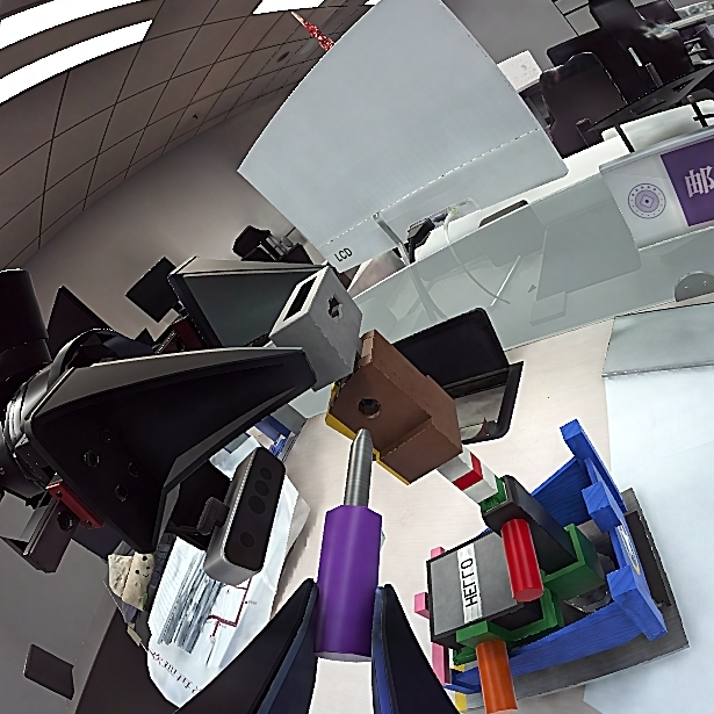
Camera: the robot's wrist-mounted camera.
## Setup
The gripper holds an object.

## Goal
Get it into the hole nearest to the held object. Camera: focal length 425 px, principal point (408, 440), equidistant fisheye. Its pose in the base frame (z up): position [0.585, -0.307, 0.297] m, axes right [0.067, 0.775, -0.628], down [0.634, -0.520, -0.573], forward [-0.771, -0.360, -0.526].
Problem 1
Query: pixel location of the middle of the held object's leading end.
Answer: (363, 432)

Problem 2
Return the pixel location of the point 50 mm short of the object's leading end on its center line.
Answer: (347, 588)

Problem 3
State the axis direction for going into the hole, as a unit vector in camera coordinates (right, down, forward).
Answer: [-0.02, -0.67, 0.74]

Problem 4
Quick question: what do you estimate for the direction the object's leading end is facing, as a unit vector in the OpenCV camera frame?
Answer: [0.02, -0.79, 0.61]

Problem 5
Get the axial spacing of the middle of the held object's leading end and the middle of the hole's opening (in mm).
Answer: 18 mm

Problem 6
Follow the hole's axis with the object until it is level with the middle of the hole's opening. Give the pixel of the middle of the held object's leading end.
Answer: (367, 397)

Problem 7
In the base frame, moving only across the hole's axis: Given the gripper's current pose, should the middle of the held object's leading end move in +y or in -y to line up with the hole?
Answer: -y

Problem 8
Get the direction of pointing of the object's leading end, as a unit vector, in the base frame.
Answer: [-0.97, 0.21, 0.12]

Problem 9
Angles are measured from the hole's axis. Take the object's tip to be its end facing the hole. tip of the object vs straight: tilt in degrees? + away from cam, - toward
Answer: -10°

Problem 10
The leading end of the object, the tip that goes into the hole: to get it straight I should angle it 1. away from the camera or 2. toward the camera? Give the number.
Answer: 1

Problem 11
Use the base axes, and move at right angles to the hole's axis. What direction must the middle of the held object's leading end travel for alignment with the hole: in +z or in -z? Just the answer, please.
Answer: -z

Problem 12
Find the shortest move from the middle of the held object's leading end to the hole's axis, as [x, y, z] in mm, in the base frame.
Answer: [-0.2, -2.7, -3.7]

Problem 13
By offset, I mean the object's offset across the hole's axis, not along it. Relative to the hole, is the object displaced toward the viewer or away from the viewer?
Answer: Toward the viewer

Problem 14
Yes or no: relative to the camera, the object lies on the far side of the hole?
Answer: No
